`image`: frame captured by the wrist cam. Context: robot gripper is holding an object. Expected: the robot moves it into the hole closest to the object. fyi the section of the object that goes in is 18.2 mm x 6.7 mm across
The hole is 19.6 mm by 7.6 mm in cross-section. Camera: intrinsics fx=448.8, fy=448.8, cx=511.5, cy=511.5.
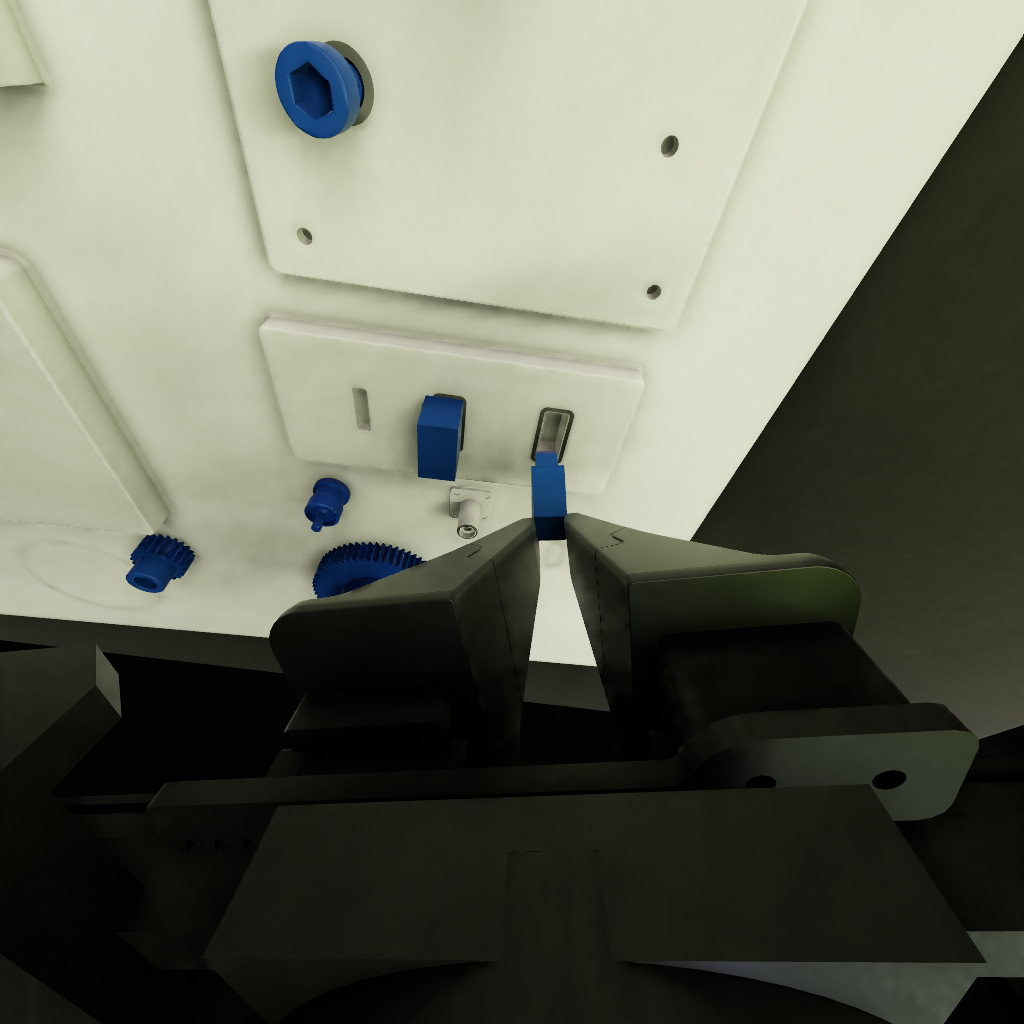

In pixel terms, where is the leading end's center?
[545, 474]

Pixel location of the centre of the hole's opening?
[551, 437]

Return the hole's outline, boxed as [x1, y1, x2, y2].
[535, 412, 568, 460]

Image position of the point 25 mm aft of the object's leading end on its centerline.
[550, 526]

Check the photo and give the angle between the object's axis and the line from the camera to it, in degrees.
37°

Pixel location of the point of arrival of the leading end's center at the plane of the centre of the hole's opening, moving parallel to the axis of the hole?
[544, 447]

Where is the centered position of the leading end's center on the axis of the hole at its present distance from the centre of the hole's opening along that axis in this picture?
[553, 464]

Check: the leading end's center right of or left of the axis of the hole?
Left

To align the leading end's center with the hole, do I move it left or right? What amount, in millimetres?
Right, 2.7 mm

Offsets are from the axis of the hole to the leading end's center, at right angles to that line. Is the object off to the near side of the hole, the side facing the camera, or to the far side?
far

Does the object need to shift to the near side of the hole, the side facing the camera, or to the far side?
near

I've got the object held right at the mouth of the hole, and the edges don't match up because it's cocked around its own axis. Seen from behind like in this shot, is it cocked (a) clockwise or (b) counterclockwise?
b

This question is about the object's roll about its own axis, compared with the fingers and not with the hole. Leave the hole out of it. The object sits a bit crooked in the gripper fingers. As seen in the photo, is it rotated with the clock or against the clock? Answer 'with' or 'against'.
with

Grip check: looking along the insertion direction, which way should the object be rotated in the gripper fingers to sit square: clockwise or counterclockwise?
Counterclockwise

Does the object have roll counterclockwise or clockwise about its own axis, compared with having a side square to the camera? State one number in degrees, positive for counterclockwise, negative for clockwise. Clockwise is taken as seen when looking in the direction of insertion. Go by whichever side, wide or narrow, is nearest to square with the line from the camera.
-5

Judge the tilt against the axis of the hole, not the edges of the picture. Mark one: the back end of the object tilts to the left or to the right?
right

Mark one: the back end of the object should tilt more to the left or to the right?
left

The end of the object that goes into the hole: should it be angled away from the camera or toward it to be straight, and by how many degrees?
Toward the camera, 4°
